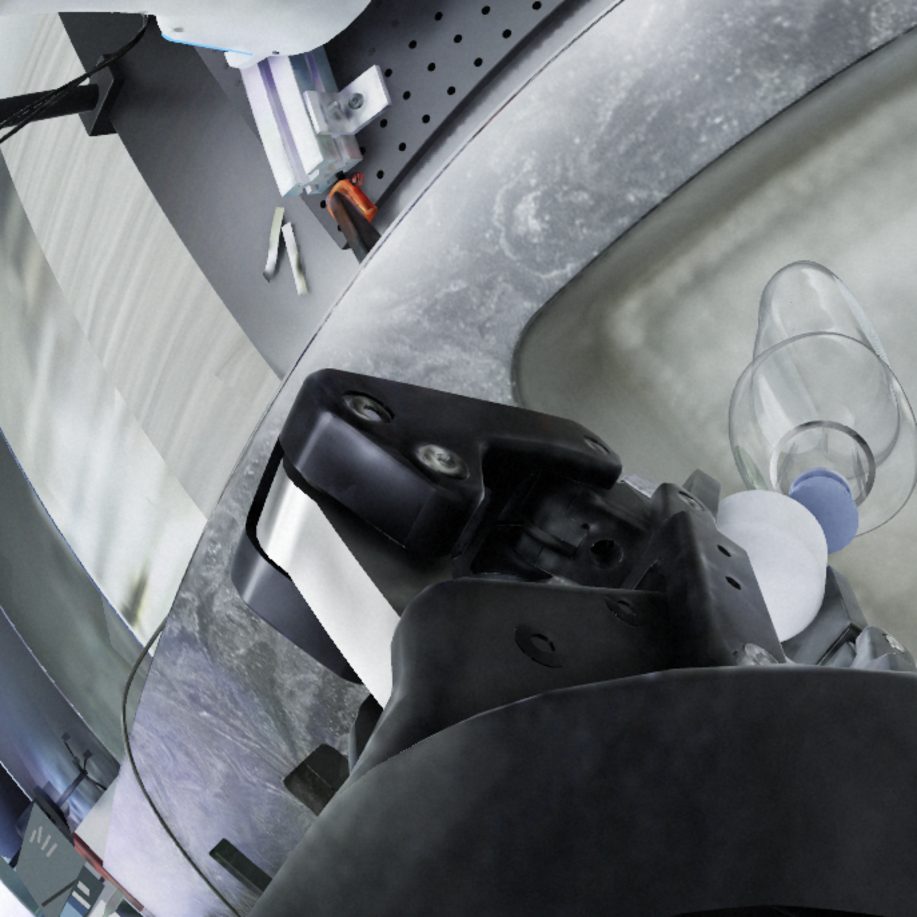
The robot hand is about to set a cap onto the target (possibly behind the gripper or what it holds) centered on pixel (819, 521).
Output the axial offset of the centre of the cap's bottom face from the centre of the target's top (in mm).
14.9 mm

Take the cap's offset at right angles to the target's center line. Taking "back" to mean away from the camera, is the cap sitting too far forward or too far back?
too far back

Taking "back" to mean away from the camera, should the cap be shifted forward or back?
forward

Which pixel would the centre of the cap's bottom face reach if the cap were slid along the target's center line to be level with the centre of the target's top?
[766, 523]

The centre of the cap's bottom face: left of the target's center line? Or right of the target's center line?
left

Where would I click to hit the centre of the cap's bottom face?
[760, 551]

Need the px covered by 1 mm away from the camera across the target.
3.5

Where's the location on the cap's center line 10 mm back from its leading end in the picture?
[755, 572]

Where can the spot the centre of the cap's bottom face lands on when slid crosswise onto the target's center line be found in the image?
[816, 549]

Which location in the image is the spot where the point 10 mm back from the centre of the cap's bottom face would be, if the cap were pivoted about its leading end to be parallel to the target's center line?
[755, 572]

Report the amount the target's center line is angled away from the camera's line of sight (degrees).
27 degrees
